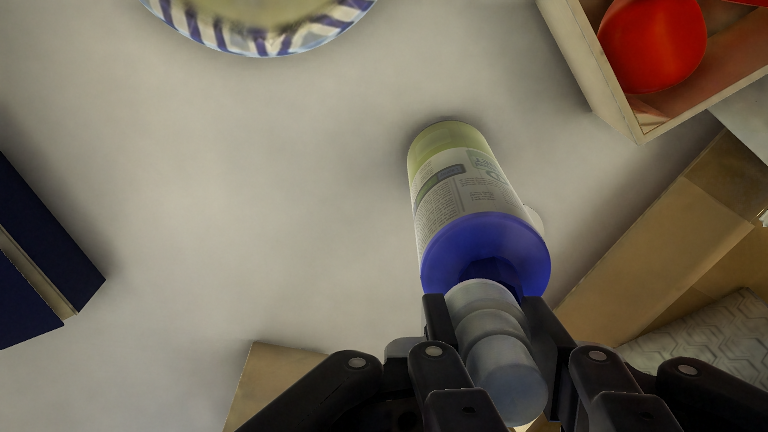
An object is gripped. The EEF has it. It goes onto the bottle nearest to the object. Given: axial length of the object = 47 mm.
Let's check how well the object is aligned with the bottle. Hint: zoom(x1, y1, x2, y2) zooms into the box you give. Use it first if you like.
zoom(340, 182, 590, 432)
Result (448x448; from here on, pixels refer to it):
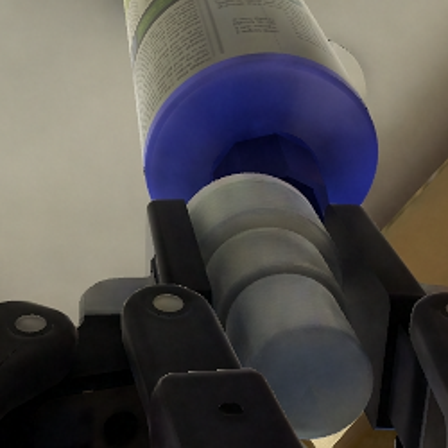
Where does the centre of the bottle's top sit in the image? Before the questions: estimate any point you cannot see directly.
x=277, y=217
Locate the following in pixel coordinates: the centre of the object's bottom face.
x=246, y=243
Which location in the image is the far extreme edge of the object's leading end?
x=267, y=308
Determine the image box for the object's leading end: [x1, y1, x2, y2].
[172, 172, 320, 311]
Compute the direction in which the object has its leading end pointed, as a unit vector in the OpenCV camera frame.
[0.00, -0.21, 0.98]
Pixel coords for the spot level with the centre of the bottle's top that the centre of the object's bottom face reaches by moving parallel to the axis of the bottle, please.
x=236, y=205
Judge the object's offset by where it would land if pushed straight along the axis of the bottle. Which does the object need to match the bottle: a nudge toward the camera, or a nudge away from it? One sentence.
It needs a nudge away from the camera.
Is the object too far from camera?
No
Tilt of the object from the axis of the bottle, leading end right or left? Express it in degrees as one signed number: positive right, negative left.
-4
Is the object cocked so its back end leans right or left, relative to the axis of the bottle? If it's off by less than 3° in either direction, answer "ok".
right
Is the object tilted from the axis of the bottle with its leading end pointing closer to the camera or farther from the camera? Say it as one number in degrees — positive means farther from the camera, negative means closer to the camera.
+14
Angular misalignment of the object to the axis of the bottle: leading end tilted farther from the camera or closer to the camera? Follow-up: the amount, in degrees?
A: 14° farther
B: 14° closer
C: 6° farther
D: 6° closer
A
